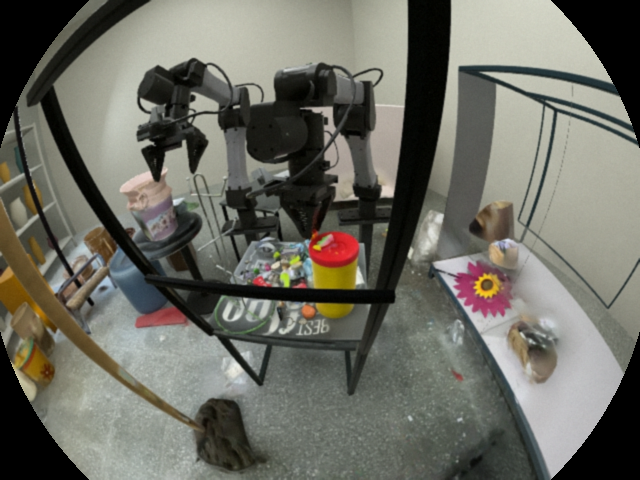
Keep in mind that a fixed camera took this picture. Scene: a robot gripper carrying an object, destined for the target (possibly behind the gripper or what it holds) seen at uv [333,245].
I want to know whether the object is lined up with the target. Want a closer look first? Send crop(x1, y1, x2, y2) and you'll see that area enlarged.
crop(240, 170, 390, 320)
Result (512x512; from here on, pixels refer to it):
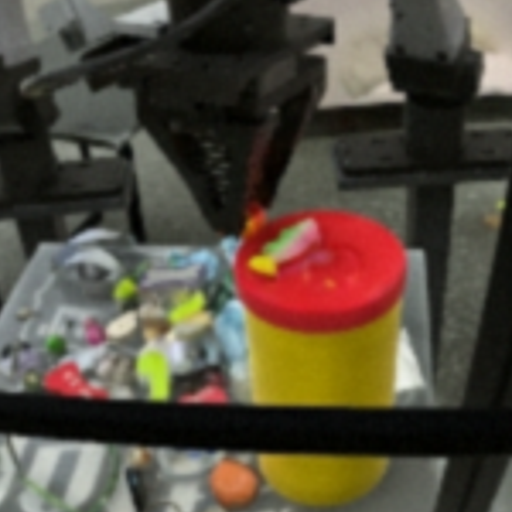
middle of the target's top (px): (320, 256)
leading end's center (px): (241, 222)
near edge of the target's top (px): (327, 311)
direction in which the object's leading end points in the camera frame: [0.05, 0.82, 0.57]
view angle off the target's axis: 54 degrees
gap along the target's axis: 3.8 mm
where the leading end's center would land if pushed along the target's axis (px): (241, 228)

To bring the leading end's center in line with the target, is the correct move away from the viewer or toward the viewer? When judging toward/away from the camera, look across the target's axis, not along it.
toward
